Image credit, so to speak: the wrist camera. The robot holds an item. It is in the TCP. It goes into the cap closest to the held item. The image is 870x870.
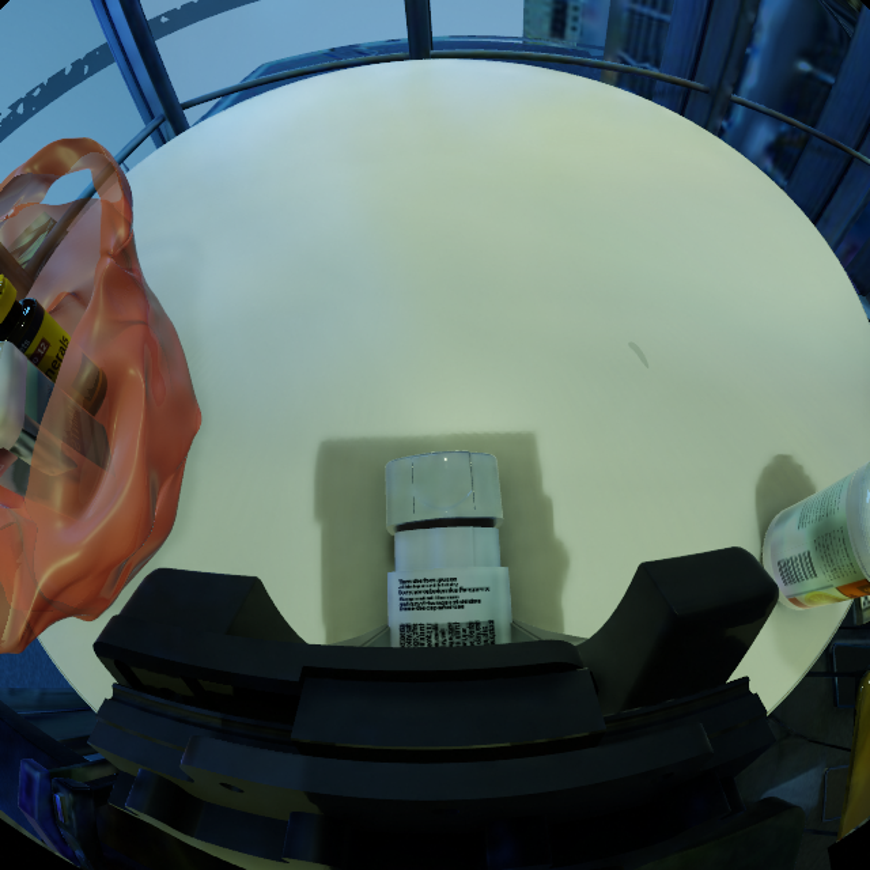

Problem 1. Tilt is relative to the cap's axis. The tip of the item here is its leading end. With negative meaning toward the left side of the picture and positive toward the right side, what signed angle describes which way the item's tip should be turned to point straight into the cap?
-2°
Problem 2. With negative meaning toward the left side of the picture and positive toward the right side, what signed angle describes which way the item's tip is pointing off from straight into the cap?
+2°
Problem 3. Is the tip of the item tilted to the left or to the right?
The tip is tilted to the right.
